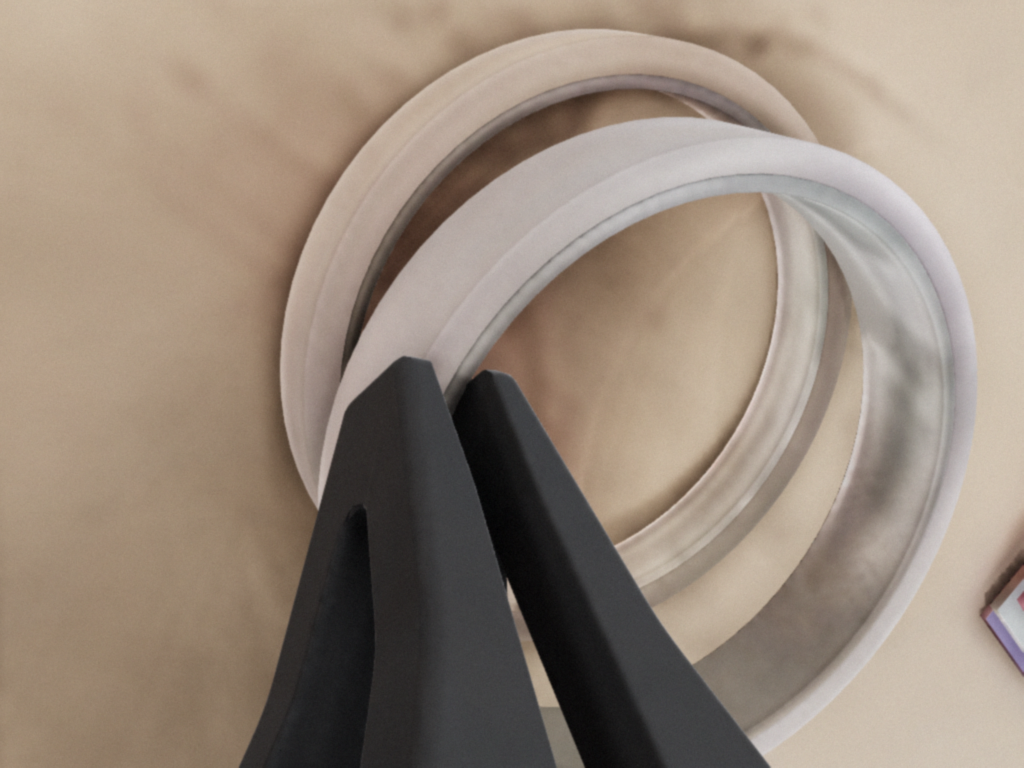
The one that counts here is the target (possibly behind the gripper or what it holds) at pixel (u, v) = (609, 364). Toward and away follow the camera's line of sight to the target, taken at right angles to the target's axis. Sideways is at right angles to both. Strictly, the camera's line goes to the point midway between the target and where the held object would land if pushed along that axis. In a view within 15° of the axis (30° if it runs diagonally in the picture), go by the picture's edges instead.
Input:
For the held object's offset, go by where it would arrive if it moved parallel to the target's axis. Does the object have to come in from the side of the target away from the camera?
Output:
Yes
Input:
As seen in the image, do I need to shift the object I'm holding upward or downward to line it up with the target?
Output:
upward
